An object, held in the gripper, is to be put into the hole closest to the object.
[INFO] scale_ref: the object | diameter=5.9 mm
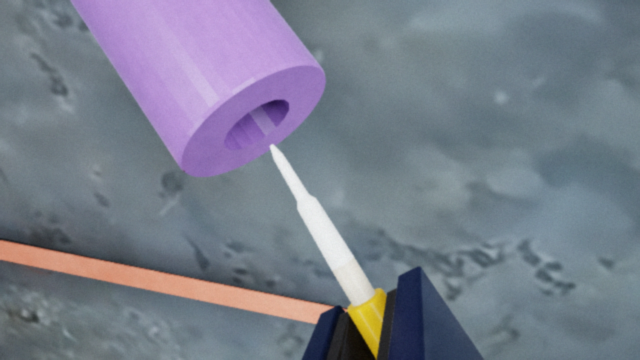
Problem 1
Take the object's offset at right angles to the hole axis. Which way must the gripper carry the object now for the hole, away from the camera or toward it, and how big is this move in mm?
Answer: Away from the camera, 3.1 mm.

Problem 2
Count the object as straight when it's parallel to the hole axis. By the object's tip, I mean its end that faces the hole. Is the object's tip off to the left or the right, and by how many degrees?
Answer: The right, 5°

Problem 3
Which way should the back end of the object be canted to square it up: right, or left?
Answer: It should be canted right.

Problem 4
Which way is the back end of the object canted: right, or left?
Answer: It's canted left.

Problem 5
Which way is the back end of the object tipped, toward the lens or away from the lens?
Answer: Away from the lens

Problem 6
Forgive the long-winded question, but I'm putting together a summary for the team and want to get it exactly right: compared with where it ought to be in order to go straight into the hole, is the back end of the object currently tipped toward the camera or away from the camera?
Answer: Away

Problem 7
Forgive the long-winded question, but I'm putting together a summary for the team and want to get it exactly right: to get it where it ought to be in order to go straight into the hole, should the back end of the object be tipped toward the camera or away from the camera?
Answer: Toward
